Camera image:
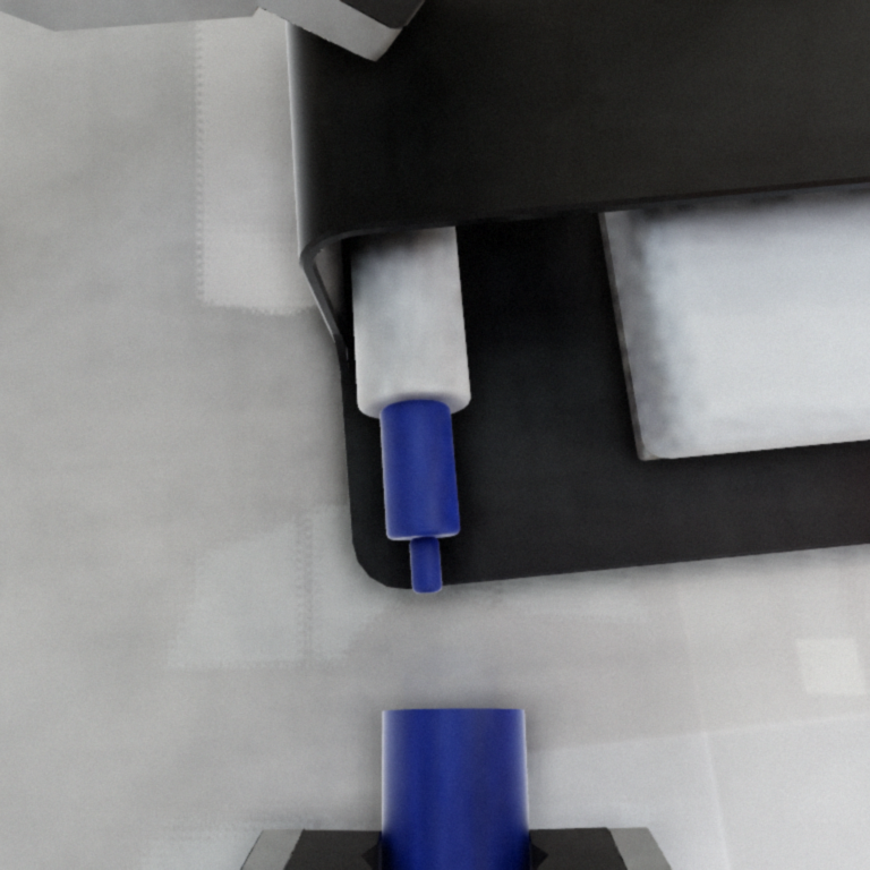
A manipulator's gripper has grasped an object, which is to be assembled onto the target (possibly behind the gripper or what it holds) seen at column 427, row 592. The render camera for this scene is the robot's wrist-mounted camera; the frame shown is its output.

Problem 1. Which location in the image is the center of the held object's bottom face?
(453, 710)
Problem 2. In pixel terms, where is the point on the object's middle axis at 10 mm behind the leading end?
(454, 797)
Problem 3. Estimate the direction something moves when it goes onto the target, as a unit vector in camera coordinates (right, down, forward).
[-0.09, -0.97, 0.21]
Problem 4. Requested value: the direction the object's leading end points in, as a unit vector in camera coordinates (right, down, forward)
[-0.01, -0.90, 0.43]
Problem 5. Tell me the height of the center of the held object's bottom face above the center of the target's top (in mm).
15.4
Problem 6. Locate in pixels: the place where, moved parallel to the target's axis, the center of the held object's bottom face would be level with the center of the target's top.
(442, 592)
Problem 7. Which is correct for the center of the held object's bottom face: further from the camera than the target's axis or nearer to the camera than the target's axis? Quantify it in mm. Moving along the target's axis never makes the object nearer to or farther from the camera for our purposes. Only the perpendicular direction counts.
Unclear from this view: somewhere between 10.0 mm nearer and 6.0 mm further. A closer look or another angle would help.
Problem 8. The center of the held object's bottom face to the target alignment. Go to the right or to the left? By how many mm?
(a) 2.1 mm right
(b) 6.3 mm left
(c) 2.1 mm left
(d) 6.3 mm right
c
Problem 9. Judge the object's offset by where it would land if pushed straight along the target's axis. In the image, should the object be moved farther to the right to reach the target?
No
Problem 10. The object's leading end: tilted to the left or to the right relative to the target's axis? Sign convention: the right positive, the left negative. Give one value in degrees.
5
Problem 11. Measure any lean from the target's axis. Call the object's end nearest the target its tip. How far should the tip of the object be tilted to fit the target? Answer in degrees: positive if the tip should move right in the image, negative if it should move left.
-5°
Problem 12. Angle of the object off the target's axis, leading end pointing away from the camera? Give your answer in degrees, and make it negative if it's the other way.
14
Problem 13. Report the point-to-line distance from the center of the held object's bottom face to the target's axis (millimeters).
4.3
